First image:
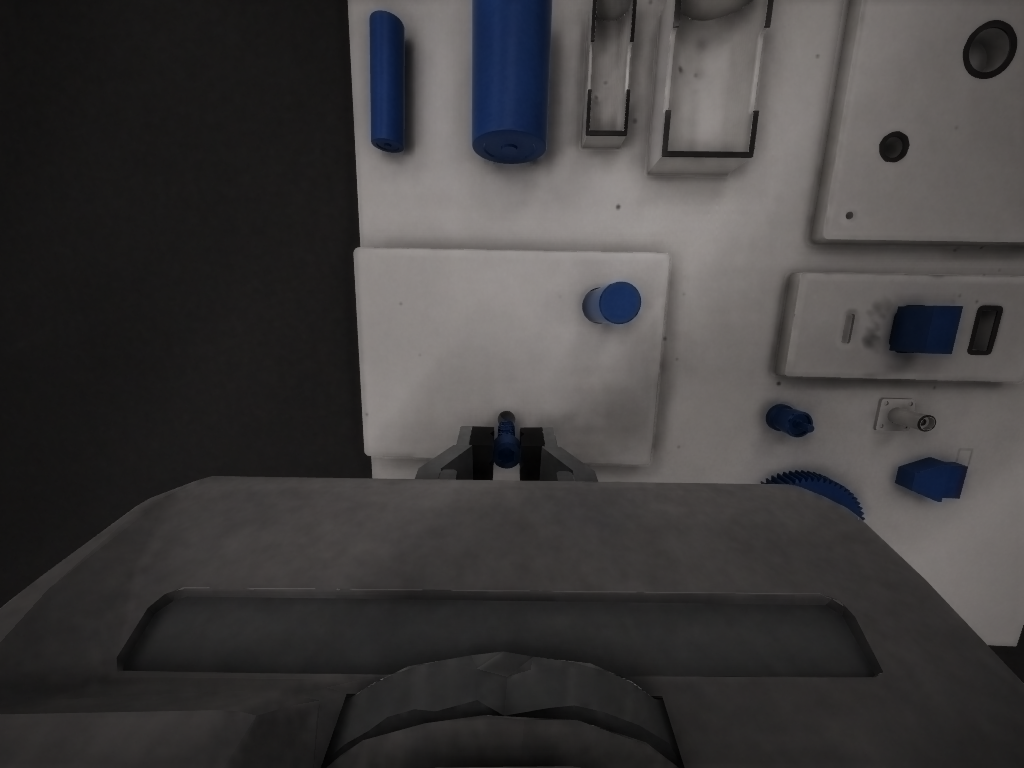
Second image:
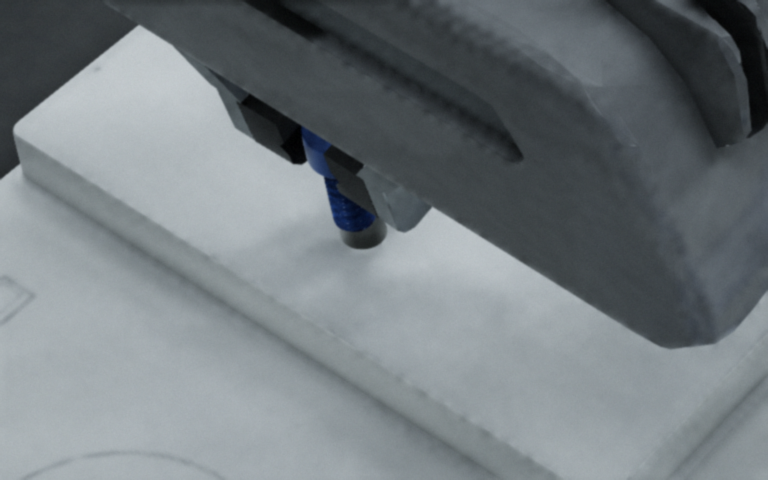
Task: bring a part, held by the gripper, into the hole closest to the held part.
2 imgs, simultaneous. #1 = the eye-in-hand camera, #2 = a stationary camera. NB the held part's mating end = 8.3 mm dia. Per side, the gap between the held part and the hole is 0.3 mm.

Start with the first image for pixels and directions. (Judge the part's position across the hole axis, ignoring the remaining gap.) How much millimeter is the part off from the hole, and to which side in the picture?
0.7 mm to the right
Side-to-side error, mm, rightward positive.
0.7 mm
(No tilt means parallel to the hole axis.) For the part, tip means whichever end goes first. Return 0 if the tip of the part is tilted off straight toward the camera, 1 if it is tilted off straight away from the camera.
0
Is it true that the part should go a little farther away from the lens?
No
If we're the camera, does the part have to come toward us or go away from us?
toward us
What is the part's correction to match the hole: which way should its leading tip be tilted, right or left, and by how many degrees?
Right, 4 degrees
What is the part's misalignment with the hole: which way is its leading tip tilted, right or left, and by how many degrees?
Left, 4 degrees
